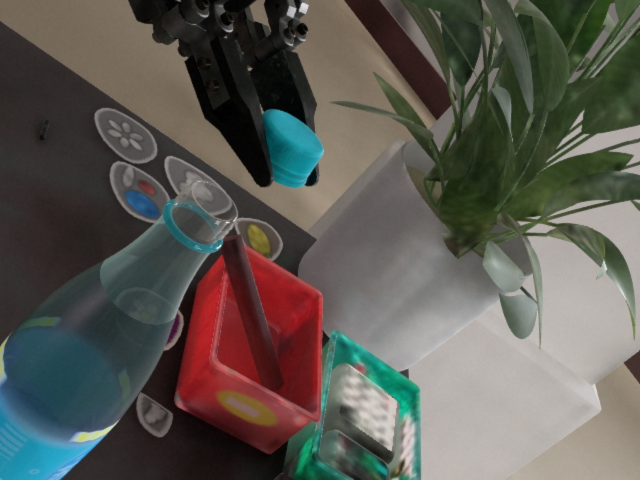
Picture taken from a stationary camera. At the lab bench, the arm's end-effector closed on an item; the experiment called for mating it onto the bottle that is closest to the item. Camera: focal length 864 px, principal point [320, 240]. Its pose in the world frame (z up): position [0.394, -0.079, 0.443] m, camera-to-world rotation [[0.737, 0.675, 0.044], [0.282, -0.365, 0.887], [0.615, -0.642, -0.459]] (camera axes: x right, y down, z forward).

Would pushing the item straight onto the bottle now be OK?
No. Tilt the item's rear end 4° right and 3° to the near side, pivoting on its leading end. Move the item 8.1 mm left and 12.0 mm to the near side. Then push it straight on.
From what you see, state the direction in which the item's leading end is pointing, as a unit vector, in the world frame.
[0.08, -0.04, -1.00]
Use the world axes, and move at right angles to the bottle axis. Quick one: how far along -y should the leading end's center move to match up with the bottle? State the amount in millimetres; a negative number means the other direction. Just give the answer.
12.6
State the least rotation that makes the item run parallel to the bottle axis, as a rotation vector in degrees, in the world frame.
[2, 5, 0]
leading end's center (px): [272, 162]
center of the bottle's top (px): [214, 201]
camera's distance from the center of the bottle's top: 36.4 cm
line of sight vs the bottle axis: 60°
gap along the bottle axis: 25.5 mm
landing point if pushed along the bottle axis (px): [237, 202]
